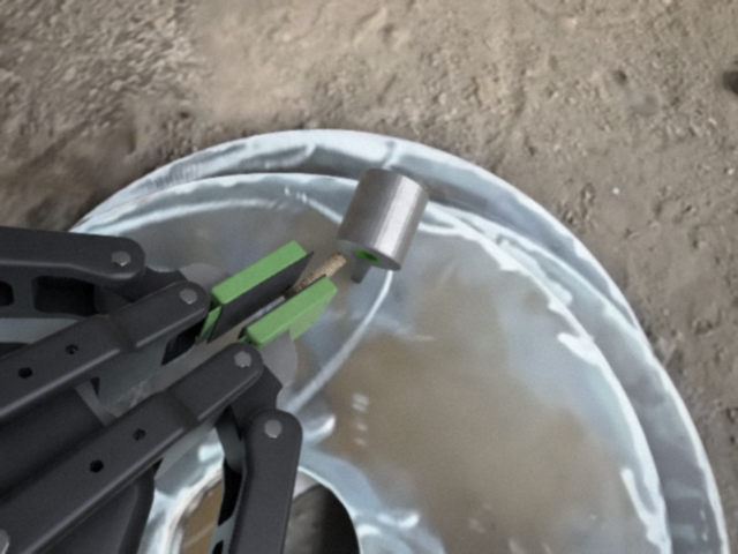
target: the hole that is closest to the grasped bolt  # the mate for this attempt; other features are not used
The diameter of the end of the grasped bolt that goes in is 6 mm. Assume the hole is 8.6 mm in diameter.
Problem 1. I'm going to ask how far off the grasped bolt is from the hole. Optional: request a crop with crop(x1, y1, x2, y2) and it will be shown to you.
crop(270, 190, 390, 310)
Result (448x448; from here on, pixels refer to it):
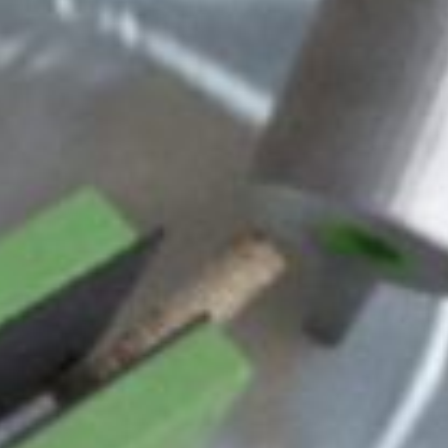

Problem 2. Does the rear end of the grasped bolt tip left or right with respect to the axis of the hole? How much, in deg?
25° left

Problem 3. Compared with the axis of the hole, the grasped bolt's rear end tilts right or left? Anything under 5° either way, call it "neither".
Left

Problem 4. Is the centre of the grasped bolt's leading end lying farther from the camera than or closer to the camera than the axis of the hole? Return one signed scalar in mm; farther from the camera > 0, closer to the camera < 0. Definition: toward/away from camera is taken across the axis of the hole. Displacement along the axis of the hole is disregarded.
4.3

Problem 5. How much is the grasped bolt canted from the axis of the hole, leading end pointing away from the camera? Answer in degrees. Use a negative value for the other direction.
-4

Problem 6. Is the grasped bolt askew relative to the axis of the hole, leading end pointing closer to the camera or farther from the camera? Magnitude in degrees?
4° closer

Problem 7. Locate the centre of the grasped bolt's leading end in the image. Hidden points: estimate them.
(268, 247)

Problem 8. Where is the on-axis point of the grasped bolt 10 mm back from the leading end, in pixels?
(190, 315)

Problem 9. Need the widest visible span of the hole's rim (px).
90

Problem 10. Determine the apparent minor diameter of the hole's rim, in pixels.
20

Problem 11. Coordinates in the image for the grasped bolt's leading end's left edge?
(247, 224)

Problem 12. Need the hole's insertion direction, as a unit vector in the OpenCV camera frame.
[0.37, -0.91, 0.18]

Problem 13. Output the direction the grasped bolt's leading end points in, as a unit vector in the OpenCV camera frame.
[0.74, -0.66, 0.12]

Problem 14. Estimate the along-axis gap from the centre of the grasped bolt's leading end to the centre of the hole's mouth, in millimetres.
2.9

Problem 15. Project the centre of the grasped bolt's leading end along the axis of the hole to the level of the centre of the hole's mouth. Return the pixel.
(279, 219)

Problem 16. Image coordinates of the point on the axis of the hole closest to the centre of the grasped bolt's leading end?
(352, 272)

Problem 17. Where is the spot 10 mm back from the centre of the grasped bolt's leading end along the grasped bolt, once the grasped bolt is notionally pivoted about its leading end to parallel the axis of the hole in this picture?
(228, 341)
